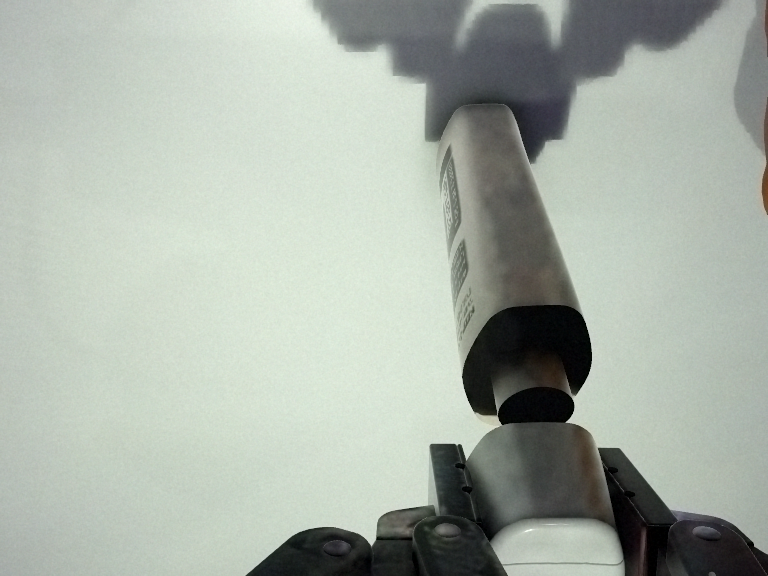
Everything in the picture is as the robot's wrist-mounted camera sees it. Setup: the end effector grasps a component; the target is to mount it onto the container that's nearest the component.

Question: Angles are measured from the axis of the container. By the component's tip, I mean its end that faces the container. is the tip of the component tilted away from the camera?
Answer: yes

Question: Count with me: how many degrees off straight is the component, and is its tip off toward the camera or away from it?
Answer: 5 degrees, away from the camera.

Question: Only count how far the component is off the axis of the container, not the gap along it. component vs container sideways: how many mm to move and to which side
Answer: 6 mm, right
